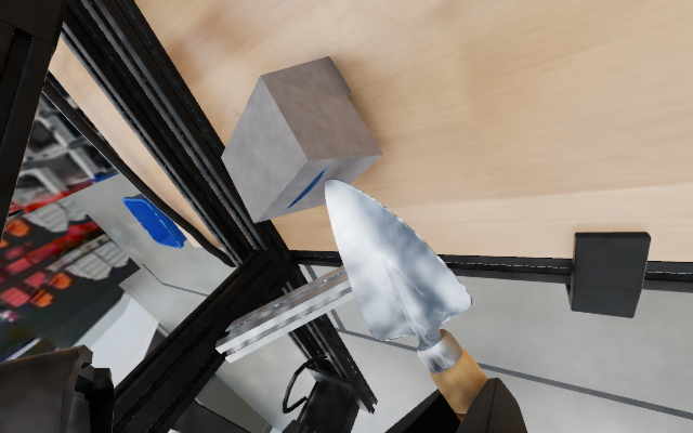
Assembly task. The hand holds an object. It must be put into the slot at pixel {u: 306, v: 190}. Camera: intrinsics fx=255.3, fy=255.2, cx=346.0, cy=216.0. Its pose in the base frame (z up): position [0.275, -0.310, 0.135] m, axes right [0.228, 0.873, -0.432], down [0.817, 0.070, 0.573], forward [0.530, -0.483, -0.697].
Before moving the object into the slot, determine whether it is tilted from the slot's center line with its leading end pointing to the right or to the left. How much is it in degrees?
Left, 5°
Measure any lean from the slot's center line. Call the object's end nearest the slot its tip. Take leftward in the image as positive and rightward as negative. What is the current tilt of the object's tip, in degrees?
5°
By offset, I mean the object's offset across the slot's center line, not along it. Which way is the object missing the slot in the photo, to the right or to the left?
It's missing it to the right.
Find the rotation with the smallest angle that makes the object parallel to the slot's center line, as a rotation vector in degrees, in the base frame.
[3, 1, -6]
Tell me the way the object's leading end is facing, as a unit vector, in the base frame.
[-0.66, -0.65, -0.37]
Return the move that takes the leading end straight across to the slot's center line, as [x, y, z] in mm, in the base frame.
[2.3, -7.4, 6.5]
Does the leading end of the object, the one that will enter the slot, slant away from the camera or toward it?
away
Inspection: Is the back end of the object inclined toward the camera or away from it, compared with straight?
The back end is inclined 4° toward the camera.
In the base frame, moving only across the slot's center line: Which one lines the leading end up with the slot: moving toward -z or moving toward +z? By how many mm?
+z, 6.5 mm
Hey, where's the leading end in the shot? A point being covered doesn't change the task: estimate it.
[326, 179]
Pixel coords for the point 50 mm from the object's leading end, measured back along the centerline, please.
[392, 273]
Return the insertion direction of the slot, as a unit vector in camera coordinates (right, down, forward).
[-0.49, -0.86, 0.16]
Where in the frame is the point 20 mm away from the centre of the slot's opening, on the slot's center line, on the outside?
[328, 228]
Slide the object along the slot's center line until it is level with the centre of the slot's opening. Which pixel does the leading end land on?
[326, 179]
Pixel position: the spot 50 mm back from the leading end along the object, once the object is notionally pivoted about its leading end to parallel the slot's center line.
[382, 278]
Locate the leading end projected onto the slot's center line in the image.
[307, 190]
